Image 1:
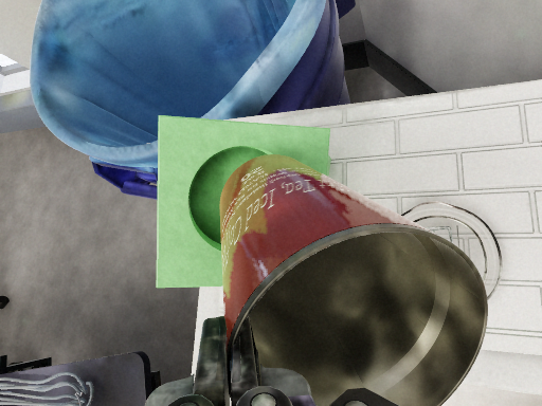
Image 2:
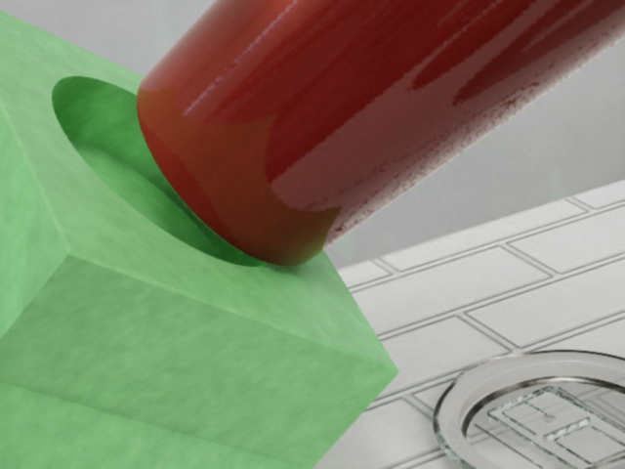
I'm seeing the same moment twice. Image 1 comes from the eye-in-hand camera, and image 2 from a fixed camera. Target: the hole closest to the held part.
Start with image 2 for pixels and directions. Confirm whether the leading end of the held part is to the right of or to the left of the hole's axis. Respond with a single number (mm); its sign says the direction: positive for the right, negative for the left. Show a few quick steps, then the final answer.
Leading end at (227, 168), hole at (168, 169)
Gap along the axis ≈ 7.3 mm
Pushed straight in, it lands at (211, 187)
Its miss has a component of 45.3 px to the right
Scale that way ≈ 3.6 px/mm
Offset = 45.3 / 3.6 = 12.6 mm
So: 12.6
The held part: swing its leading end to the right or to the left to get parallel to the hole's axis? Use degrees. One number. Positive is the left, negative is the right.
-8
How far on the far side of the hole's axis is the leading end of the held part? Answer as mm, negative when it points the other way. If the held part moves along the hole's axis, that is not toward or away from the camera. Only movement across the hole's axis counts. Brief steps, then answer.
Leading end at (227, 168), hole at (168, 169)
Gap along the axis ≈ 7.3 mm
Pushed straight in, it lands at (211, 187)
Its miss has a component of 13.3 px further from the camera
Scale that way ≈ 1.23 px/mm
Offset = 13.3 / 1.23 = 10.8 mm
So: 10.8
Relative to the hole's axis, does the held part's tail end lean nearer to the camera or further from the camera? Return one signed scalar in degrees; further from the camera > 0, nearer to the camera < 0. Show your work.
If it were straight, the held part would be seen about 71° from end-on
It's seen about 64° from end-on
Its tail end leans 71 - 64 = 7° nearer to the camera, so its leading end points further from the camera
So: -7
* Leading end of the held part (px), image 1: (270, 203)
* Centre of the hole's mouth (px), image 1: (244, 201)
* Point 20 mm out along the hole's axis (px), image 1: (249, 206)
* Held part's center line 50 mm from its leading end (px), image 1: (289, 234)
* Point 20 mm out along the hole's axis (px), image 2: (211, 115)
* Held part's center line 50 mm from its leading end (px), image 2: (353, 58)
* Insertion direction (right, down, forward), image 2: [-0.62, 0.72, 0.32]
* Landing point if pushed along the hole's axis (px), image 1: (268, 202)
